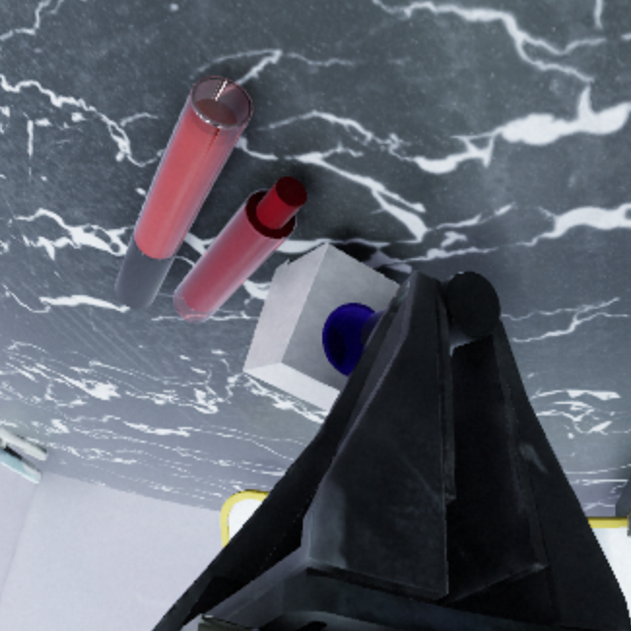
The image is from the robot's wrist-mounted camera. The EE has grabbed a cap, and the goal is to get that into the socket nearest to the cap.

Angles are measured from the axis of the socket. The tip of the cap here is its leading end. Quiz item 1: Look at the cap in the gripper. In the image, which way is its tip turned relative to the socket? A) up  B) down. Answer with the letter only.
B
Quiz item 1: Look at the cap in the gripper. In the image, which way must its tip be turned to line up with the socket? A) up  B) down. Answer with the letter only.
A
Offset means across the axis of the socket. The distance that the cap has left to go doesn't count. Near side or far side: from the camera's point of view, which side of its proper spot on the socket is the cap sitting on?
Far side
